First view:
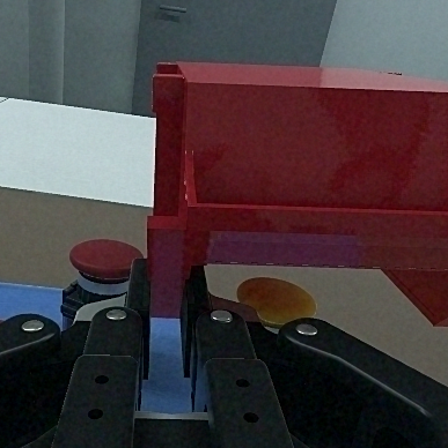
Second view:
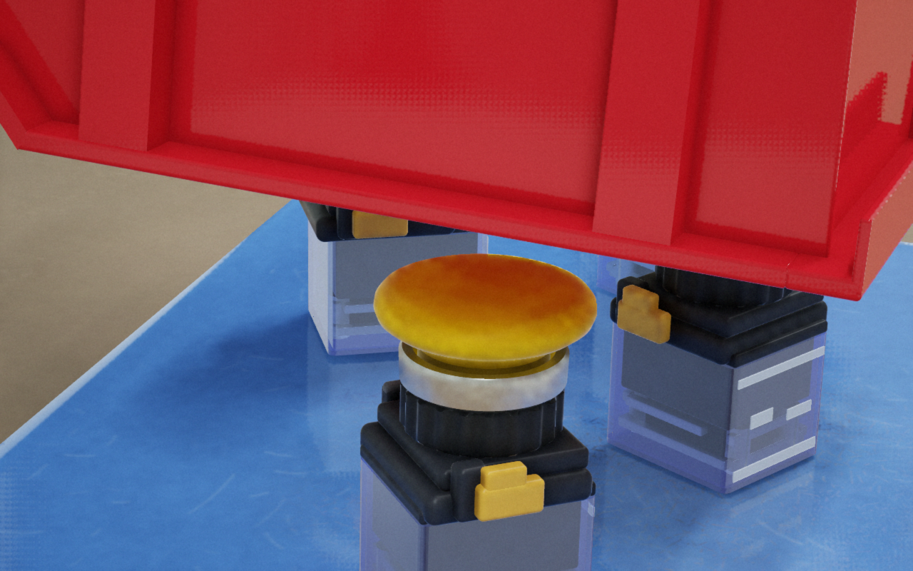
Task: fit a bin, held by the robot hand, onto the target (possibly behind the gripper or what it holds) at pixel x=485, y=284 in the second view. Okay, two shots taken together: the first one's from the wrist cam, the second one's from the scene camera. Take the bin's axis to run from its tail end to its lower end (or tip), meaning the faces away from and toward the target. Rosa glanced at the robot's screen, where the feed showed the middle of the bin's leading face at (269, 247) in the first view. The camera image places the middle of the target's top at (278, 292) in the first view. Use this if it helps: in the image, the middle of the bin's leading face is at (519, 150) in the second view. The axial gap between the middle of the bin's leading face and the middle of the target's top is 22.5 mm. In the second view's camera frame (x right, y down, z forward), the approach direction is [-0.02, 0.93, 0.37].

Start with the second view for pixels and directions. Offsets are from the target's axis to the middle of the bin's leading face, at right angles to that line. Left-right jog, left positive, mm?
5.3 mm
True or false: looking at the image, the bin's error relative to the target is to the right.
True
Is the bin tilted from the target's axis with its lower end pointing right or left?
Left
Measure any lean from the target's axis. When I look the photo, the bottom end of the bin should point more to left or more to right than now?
right
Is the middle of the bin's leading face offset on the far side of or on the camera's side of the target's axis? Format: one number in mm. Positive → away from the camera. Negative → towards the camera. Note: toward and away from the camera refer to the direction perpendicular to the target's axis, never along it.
+8.2
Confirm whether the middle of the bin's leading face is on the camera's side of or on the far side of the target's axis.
Far side
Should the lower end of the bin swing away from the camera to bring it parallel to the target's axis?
Yes
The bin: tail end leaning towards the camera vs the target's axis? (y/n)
No
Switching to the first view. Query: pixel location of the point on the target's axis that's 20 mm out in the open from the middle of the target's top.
(288, 256)
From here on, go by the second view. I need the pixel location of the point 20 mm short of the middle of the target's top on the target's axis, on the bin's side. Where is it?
(488, 178)
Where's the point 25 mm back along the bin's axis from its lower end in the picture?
(533, 12)
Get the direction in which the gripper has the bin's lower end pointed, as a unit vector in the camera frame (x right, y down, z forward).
[-0.09, 0.95, 0.30]
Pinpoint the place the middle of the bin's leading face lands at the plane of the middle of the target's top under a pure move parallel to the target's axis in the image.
(515, 268)
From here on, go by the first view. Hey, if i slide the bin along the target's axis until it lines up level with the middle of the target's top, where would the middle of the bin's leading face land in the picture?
(258, 288)
